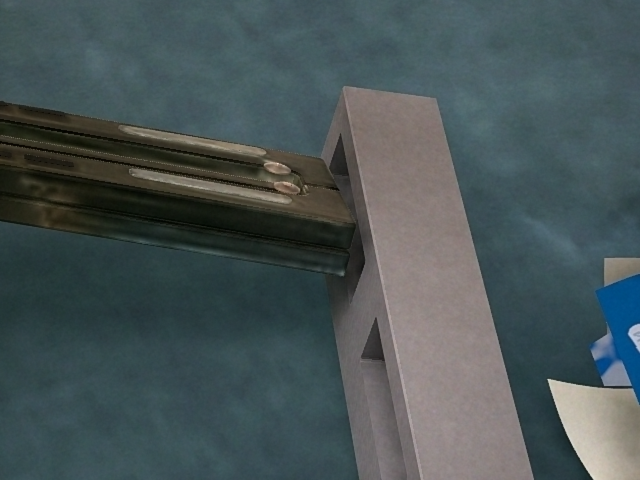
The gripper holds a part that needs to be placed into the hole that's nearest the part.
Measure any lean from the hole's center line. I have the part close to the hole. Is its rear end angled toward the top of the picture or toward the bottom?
Top
